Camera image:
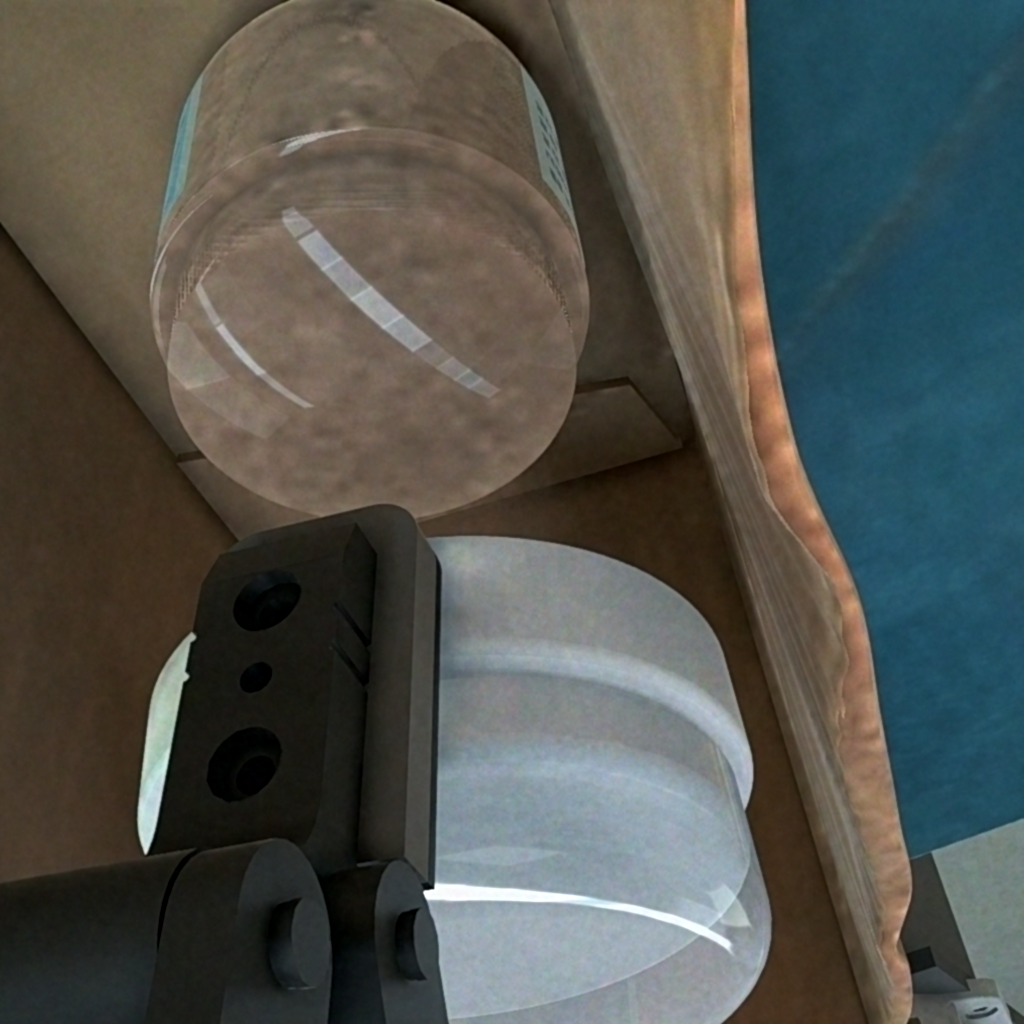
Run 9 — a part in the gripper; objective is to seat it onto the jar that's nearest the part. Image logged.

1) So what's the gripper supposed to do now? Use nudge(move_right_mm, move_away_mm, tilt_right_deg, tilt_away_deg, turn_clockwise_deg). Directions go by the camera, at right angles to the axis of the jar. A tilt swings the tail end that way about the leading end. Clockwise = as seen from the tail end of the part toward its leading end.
nudge(-7.4, -7.0, -1, 0, 0)
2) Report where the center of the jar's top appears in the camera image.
x=376, y=386
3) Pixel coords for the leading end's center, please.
x=445, y=724
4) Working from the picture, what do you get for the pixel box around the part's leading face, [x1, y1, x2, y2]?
[149, 535, 725, 860]
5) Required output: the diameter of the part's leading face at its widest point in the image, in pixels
577
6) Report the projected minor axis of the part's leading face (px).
322
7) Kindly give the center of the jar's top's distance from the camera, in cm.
18.3 cm
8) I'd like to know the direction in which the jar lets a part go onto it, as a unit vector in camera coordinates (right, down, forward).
[-0.09, -0.73, 0.67]
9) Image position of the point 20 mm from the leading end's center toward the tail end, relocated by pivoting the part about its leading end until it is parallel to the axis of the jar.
x=454, y=875
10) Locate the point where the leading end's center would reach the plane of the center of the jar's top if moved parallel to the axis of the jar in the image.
x=426, y=418
